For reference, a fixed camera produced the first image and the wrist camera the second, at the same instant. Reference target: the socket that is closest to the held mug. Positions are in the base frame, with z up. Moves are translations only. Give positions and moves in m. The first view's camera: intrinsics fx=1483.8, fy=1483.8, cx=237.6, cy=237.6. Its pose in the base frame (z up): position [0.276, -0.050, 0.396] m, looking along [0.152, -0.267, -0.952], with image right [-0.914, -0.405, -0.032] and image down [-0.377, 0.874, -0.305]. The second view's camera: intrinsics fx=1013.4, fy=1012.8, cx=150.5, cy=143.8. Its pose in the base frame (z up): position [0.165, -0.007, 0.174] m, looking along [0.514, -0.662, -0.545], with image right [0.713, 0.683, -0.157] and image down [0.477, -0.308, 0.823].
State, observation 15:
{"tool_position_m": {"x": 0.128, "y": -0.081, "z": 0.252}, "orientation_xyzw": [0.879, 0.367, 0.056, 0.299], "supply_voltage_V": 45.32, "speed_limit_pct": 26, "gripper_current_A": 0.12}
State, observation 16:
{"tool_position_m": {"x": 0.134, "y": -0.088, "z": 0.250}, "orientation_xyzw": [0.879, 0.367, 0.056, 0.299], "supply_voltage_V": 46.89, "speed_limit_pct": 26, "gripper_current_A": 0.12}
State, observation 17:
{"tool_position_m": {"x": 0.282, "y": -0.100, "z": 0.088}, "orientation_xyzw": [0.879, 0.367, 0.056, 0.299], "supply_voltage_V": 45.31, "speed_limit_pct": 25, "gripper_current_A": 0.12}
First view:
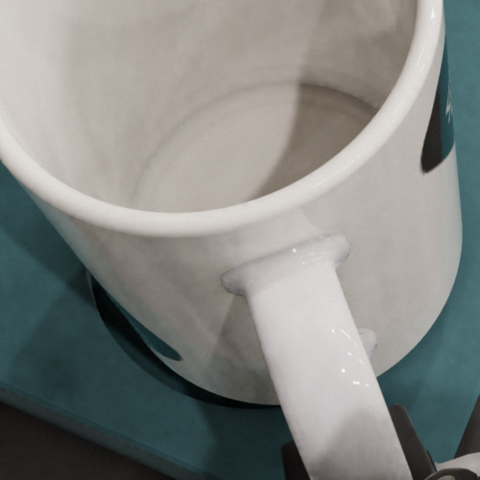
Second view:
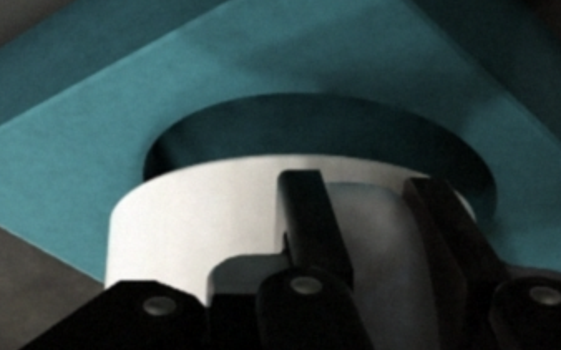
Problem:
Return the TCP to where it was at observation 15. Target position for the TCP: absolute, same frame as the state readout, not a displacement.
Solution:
{"x": 0.128, "y": -0.081, "z": 0.252}
